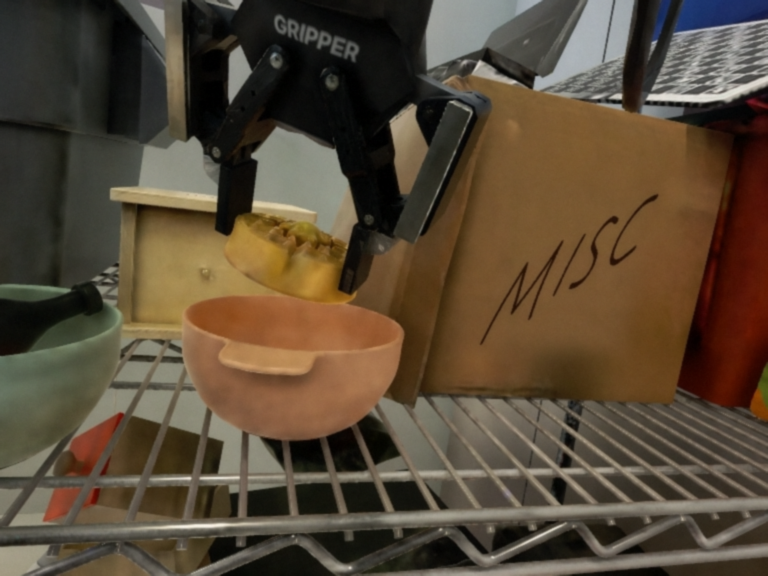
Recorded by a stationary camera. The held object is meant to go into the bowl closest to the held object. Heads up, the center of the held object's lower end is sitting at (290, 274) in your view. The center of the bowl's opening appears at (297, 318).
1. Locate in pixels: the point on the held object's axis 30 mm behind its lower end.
(309, 224)
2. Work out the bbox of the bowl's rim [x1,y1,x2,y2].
[187, 295, 399, 350]
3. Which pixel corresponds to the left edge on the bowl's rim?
(189, 308)
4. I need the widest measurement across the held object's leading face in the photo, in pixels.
136 px
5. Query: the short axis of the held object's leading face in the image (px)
40 px
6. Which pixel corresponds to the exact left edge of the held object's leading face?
(224, 252)
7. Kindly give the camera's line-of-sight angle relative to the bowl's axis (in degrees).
76 degrees
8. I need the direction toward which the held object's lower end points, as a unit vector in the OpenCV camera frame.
[-0.37, 0.89, 0.26]
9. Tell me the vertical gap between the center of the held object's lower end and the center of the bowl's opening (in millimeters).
24 mm
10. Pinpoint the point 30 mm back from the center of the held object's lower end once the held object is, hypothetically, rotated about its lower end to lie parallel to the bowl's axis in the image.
(296, 219)
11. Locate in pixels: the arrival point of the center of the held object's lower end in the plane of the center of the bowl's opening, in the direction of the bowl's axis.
(286, 316)
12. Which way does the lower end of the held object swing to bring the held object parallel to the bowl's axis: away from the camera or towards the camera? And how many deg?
towards, 9 degrees
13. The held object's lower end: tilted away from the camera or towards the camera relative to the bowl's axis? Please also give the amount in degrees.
away, 9 degrees
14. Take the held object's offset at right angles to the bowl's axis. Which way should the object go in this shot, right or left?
It should go right.
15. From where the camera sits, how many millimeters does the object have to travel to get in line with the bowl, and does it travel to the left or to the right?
6 mm, to the right
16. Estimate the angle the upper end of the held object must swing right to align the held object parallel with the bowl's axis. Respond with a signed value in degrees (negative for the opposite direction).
-13
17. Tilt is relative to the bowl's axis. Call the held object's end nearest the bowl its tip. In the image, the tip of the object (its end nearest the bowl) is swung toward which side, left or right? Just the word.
left
